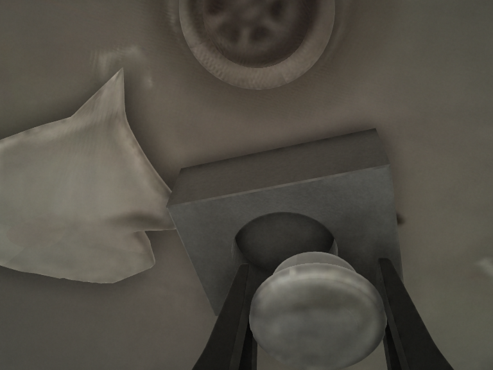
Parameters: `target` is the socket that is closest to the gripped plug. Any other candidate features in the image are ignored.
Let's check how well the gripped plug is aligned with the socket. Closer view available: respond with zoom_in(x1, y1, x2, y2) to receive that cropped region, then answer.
zoom_in(160, 100, 430, 370)
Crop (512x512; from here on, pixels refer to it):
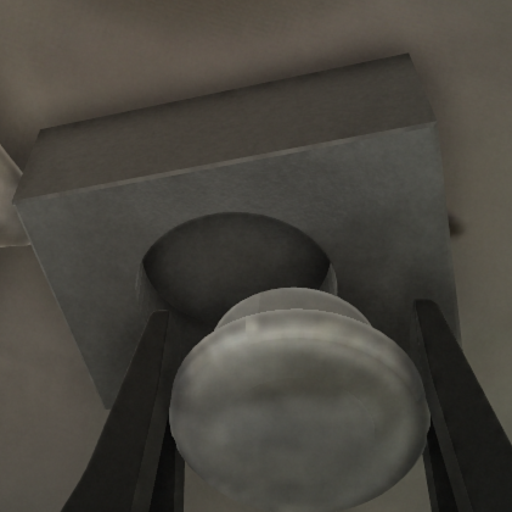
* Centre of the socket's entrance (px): (235, 293)
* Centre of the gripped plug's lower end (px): (293, 355)
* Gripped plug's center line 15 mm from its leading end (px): (297, 418)
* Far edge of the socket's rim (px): (239, 365)
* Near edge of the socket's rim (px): (230, 211)
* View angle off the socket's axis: 42°
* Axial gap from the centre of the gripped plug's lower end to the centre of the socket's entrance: 10 mm
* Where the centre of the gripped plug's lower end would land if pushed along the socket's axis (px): (290, 317)
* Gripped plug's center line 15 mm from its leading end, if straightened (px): (298, 422)

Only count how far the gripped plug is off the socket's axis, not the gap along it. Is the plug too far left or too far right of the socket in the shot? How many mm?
Right, 10 mm

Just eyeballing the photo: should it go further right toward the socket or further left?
It should go further left.

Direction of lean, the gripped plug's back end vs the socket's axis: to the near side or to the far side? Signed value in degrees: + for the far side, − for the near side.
-4

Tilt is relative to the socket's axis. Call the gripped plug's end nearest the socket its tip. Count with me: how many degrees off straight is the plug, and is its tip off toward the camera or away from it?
4 degrees, away from the camera.

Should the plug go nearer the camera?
Yes

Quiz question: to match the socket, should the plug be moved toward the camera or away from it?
Toward it

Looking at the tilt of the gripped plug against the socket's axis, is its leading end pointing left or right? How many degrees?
Right, 1°
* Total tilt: 4°
